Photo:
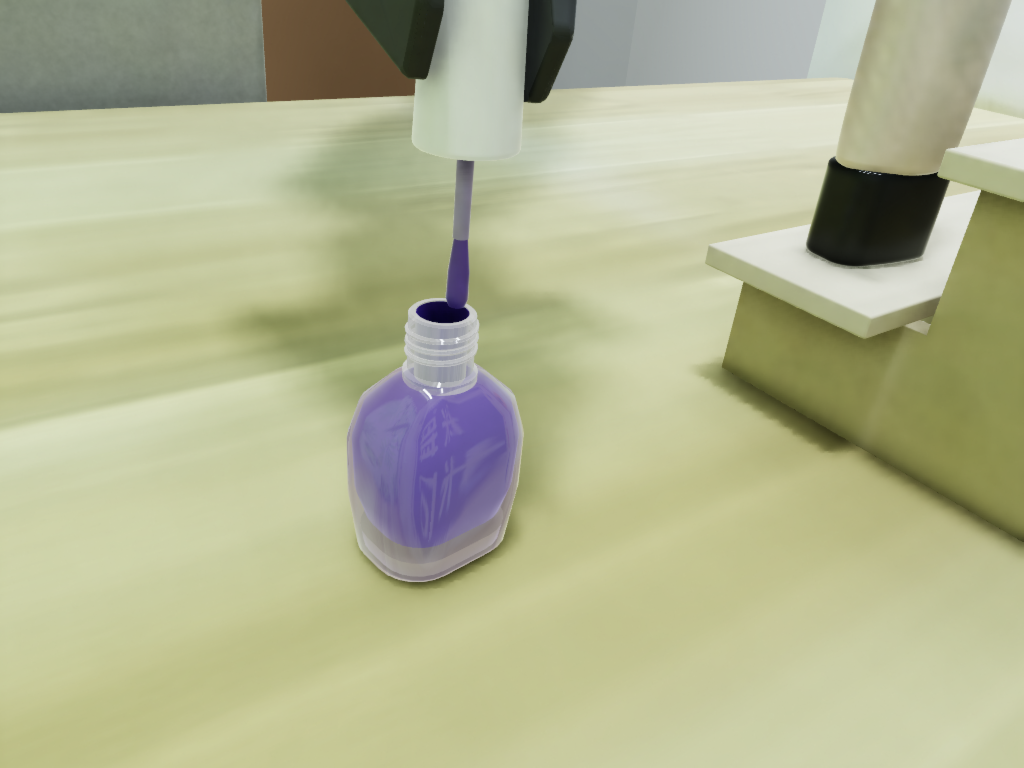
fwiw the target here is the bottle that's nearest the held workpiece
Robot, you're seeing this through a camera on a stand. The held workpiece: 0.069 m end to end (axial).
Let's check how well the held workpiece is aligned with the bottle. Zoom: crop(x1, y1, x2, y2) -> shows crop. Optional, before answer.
crop(380, 160, 580, 360)
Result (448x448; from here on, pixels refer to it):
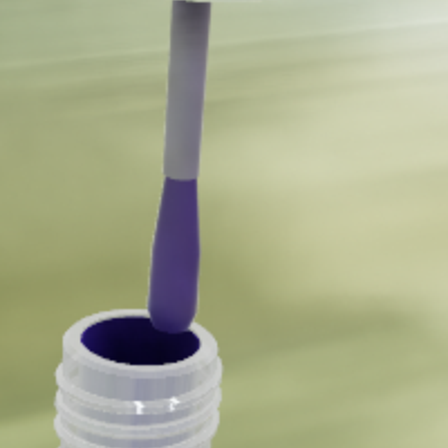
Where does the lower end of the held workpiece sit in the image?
(171, 326)
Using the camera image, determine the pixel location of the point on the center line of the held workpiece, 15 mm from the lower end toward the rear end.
(182, 141)
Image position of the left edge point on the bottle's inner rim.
(82, 335)
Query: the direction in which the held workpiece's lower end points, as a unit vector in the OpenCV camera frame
[-0.09, 0.87, 0.49]
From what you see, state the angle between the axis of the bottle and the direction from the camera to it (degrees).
65°
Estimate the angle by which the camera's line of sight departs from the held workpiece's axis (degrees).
66°
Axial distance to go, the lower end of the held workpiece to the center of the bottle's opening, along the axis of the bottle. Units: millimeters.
0.5 mm
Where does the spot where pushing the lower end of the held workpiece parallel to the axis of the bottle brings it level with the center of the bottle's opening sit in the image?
(170, 331)
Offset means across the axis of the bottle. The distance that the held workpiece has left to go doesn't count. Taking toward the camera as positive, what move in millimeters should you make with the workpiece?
1.7 mm
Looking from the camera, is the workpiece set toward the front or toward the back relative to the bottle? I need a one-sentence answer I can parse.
It is set toward the back.
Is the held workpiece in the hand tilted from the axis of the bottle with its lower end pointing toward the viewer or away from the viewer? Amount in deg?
toward, 1°
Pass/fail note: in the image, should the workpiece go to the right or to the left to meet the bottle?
To the left
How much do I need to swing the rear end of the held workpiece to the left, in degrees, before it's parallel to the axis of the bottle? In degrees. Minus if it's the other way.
0
